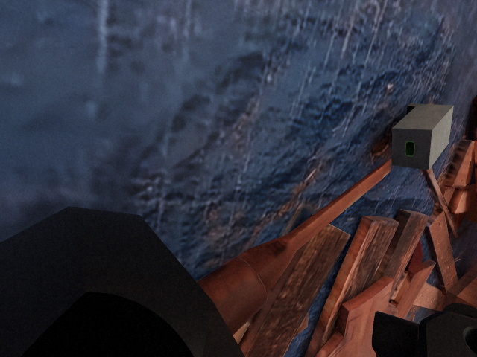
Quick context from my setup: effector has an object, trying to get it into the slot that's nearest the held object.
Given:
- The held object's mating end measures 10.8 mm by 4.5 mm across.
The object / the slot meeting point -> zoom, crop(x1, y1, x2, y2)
crop(340, 110, 440, 210)
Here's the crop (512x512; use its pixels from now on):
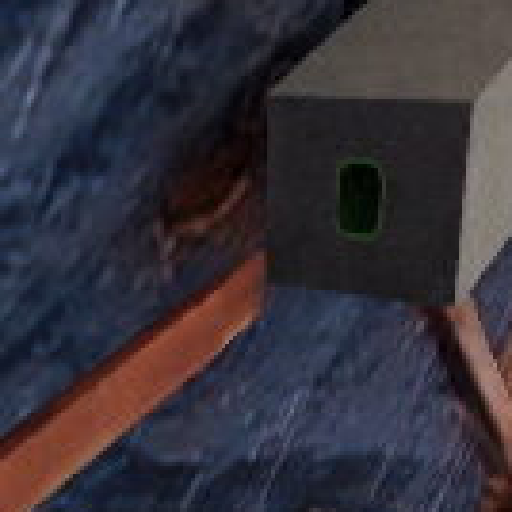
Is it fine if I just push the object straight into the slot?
Not yet. Swing the object's tail end 7° right and 5° to the near side, pivoting on its leading end. Shift the object 2.6 mm right and 2.4 mm to the near side. Then slide it straight in.
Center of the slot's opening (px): (359,199)
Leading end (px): (260,279)
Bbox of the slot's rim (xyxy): [337, 163, 381, 234]
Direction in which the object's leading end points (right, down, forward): [0.81, -0.46, 0.36]
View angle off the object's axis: 40°
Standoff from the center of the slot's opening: 26.4 mm
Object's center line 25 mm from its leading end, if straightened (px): (180,365)
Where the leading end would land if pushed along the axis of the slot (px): (332,201)
